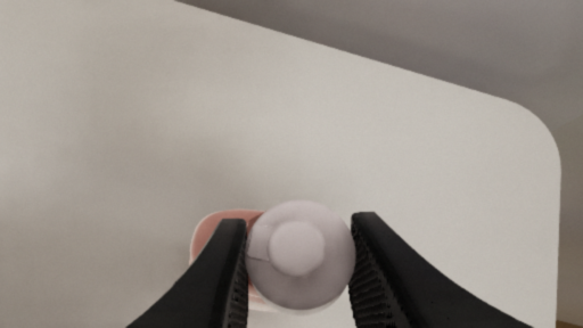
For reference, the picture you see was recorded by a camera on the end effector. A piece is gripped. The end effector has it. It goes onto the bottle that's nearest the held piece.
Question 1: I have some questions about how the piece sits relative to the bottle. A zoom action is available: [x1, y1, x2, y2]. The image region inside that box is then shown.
[200, 138, 390, 328]
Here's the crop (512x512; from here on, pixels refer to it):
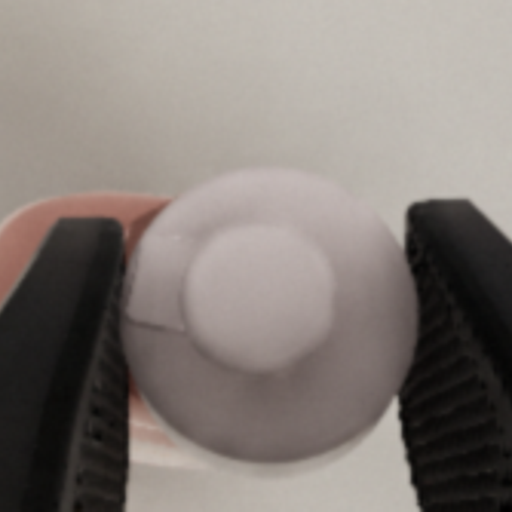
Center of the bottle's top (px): [213, 282]
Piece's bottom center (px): [266, 340]
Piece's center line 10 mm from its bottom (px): [268, 317]
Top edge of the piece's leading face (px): [265, 210]
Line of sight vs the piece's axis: 11°
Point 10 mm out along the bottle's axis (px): [229, 265]
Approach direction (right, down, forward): [-0.17, 0.31, 0.94]

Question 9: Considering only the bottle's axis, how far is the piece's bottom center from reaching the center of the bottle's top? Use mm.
Hard to tell from nearly end-on: roughly 0 to 13 mm. A side view would settle it.
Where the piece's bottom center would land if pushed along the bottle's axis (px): [255, 347]

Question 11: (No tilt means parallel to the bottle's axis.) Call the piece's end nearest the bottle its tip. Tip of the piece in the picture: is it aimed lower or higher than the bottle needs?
lower

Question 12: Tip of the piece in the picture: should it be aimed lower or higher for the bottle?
higher

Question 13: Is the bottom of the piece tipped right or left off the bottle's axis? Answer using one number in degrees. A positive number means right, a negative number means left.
10

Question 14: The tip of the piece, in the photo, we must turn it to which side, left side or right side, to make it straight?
left

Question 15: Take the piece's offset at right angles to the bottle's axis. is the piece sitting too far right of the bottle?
yes

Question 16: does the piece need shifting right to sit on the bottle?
no

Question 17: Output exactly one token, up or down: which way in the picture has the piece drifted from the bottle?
down
